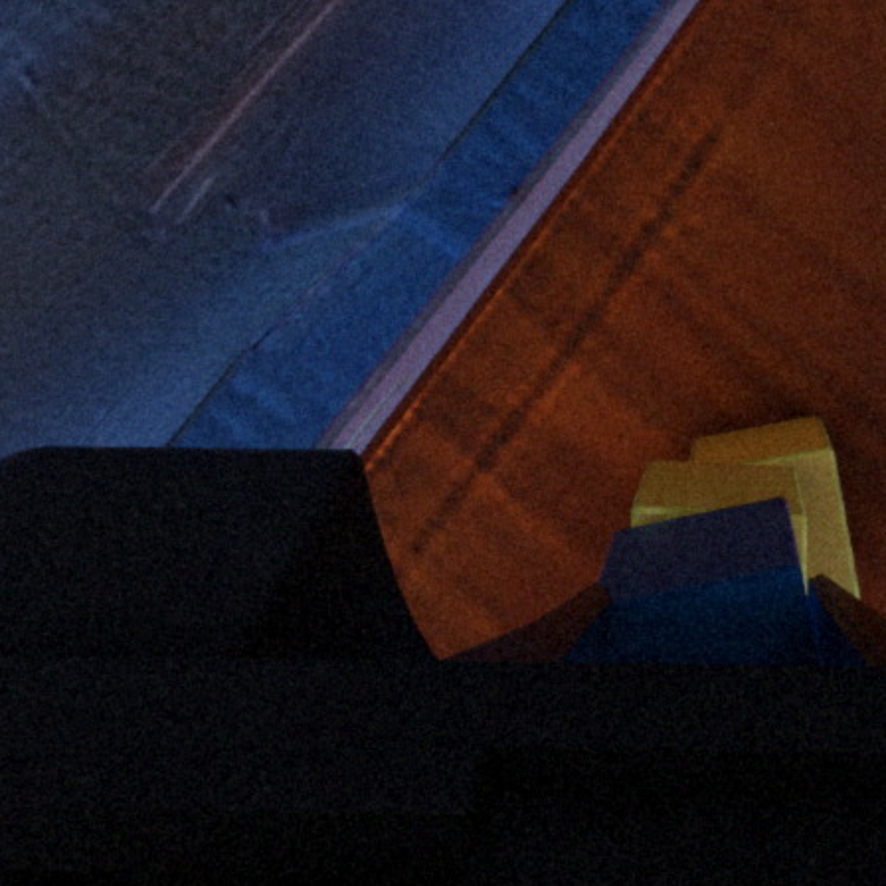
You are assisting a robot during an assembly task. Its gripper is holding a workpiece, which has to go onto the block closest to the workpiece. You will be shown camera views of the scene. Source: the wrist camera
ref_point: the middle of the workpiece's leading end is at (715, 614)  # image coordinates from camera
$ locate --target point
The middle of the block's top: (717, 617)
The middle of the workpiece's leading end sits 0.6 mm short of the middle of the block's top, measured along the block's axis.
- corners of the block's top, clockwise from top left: (629, 507), (807, 509), (811, 735), (623, 732)
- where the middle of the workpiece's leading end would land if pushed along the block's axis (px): (715, 613)
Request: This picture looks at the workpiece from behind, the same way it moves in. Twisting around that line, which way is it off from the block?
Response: Counterclockwise.
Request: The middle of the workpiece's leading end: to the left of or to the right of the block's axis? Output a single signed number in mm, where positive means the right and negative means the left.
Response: 0
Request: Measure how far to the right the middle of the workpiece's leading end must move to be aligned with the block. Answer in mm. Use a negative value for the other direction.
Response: 0
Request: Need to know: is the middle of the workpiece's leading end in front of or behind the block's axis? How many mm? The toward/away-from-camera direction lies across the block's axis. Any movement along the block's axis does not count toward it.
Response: 1 mm in front
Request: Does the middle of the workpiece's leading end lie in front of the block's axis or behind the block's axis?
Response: in front
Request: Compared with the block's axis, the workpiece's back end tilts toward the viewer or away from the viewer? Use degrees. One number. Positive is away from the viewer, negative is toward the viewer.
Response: 1
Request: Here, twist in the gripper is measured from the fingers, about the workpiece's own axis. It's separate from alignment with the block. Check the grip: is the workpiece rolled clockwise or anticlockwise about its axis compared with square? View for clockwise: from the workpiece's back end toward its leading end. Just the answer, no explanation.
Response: anticlockwise
